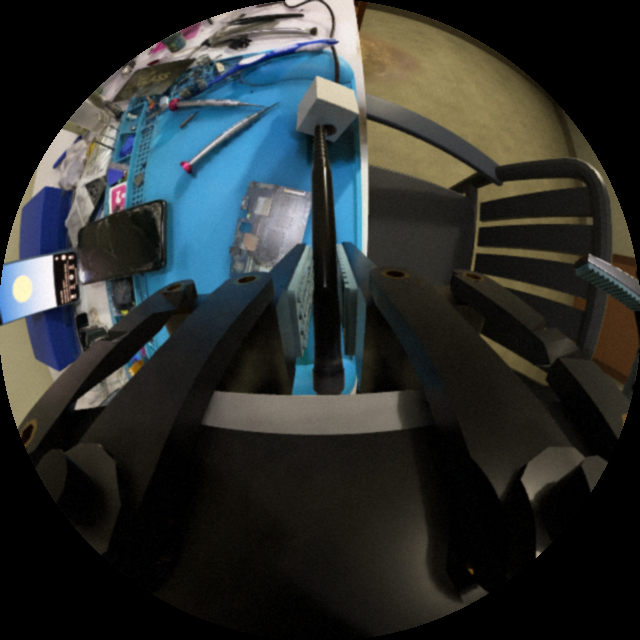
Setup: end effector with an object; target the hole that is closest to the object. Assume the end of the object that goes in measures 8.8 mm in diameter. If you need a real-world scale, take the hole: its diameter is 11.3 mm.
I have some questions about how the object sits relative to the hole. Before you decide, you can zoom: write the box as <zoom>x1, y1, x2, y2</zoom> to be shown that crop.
<zoom>260, 70, 360, 170</zoom>
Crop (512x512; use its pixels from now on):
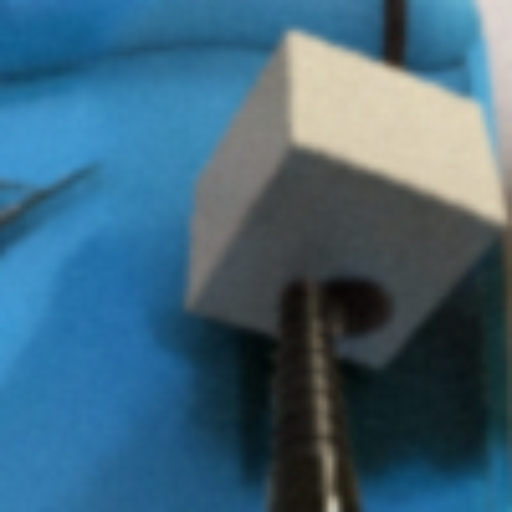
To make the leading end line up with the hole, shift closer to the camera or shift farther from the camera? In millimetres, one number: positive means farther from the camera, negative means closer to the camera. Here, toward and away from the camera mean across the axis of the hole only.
6
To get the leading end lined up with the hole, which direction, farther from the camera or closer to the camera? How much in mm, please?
Farther, 6 mm
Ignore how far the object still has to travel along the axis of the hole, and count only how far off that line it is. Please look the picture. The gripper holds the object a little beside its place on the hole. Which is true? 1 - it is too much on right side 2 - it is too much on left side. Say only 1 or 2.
2
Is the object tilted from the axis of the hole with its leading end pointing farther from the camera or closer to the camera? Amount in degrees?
Closer, 2°
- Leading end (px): (302, 291)
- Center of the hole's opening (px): (348, 307)
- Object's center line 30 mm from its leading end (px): (310, 446)
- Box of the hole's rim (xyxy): [306, 279, 389, 335]
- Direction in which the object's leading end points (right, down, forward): [-0.03, -1.00, -0.03]
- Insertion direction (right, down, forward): [-0.02, -1.00, 0.01]
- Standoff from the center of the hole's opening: 4 mm
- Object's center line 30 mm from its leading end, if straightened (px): (306, 439)
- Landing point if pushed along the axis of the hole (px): (302, 276)
